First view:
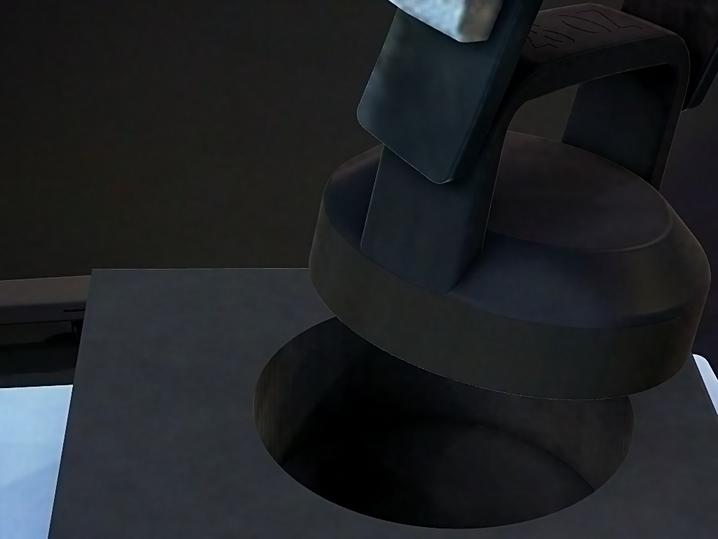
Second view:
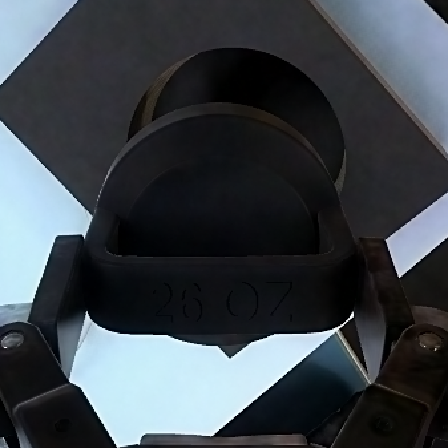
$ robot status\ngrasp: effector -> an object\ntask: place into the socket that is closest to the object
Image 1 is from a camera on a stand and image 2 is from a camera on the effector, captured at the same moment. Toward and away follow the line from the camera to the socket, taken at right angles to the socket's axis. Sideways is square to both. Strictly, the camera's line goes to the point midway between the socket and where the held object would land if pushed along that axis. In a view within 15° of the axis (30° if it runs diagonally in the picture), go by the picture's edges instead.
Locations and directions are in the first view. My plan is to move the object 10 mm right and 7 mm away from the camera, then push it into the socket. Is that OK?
No. That move goes the wrong way. Swing the object's rear end 8° left and 7° towards the camera, pivoting on its leading end. Shift the object 10 mm left and 7 mm away from the camera. Then push it straight in.
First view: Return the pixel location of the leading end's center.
(499, 298)
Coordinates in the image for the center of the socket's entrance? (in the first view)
(442, 404)
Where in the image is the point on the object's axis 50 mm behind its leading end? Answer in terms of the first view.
(559, 57)
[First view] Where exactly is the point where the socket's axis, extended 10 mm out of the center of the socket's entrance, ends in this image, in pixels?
(445, 364)
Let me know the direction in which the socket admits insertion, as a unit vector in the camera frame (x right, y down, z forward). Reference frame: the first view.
[-0.03, 0.85, 0.52]
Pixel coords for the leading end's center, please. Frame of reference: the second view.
(218, 219)
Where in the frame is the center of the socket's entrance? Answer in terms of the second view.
(233, 161)
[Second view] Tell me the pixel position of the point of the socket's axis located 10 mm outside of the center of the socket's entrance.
(229, 167)
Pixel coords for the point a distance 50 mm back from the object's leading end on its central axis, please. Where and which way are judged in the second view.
(220, 290)
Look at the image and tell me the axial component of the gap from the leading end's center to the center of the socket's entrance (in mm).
31 mm
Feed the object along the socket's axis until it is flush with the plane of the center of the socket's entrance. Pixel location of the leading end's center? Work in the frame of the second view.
(233, 192)
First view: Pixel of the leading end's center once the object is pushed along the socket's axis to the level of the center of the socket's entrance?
(487, 427)
